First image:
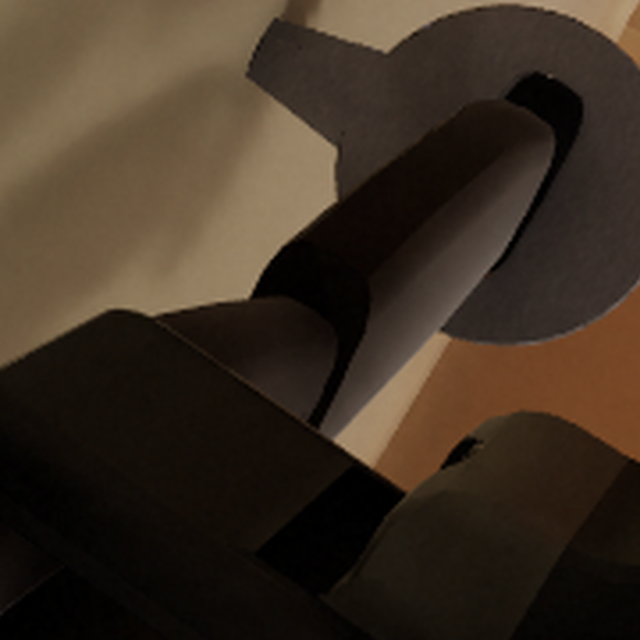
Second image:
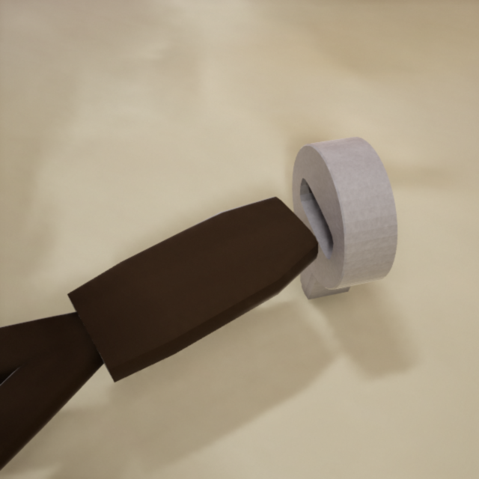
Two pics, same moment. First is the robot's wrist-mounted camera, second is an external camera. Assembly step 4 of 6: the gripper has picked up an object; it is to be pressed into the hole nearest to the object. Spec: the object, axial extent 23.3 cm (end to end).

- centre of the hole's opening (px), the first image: [503, 176]
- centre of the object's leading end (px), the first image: [489, 185]
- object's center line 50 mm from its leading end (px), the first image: [371, 297]
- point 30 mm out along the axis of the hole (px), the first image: [486, 180]
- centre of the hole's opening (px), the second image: [315, 217]
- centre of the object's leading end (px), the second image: [295, 226]
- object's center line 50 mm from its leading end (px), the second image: [177, 293]
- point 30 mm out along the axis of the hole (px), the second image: [236, 231]
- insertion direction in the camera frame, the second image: [0.97, -0.17, 0.18]
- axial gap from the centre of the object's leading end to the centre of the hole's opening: 8.4 mm
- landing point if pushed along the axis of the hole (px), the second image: [316, 222]
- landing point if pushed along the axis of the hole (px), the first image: [494, 183]
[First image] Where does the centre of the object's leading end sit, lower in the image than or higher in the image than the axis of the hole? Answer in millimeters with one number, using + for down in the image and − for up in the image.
+1.2
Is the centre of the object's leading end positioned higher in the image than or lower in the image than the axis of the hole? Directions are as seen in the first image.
lower
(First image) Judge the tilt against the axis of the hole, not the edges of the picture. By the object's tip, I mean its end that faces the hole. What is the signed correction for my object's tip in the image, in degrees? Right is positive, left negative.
-13°
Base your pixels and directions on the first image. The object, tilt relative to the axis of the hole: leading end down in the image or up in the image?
up
